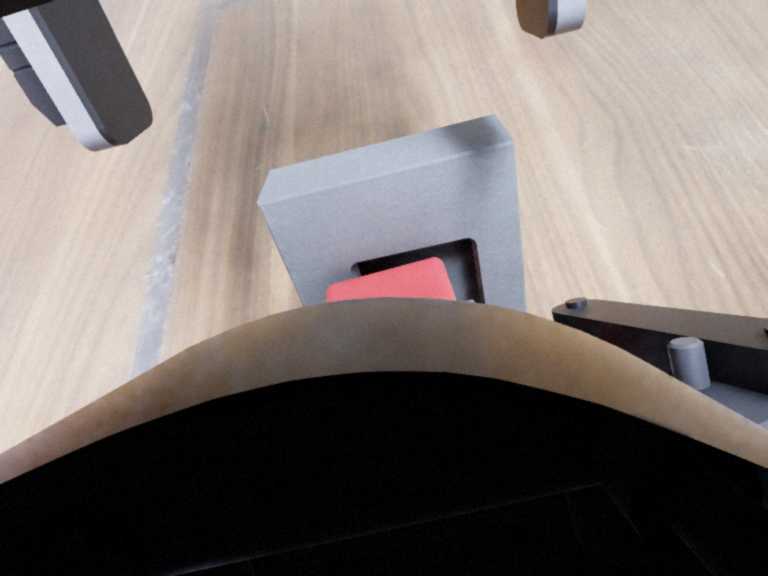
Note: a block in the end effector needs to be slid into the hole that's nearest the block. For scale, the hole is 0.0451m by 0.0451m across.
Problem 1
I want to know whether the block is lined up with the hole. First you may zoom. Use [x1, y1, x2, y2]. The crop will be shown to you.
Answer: [260, 140, 560, 440]
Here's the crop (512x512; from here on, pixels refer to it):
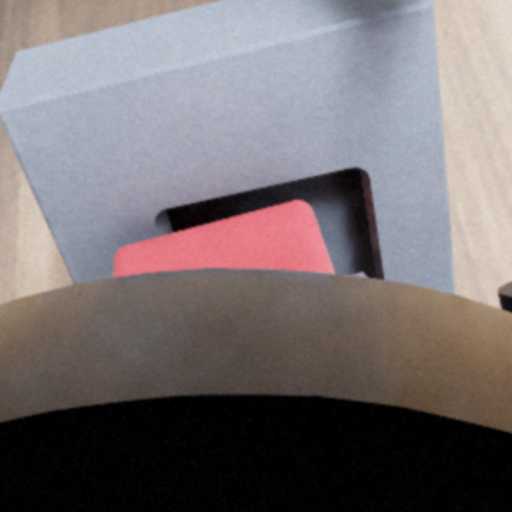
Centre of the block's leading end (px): (232, 294)
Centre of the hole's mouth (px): (278, 273)
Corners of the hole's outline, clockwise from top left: (150, 212), (367, 164), (391, 327), (203, 364)
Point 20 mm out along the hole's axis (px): (288, 335)
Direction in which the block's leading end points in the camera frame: [-0.08, -0.57, 0.81]
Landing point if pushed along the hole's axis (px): (231, 286)

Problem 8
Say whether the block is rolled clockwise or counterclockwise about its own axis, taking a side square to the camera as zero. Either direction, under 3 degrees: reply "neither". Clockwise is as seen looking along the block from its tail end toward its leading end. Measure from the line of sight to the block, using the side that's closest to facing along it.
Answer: Counterclockwise

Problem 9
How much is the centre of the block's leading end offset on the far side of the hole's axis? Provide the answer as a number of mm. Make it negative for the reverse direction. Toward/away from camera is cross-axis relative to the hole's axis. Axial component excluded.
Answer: 2.1

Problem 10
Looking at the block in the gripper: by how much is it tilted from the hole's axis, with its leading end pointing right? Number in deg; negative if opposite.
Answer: -3

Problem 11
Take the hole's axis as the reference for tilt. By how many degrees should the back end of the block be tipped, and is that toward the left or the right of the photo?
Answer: 3°, toward the left.

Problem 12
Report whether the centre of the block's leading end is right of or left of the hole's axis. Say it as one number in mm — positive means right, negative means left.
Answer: -10.4
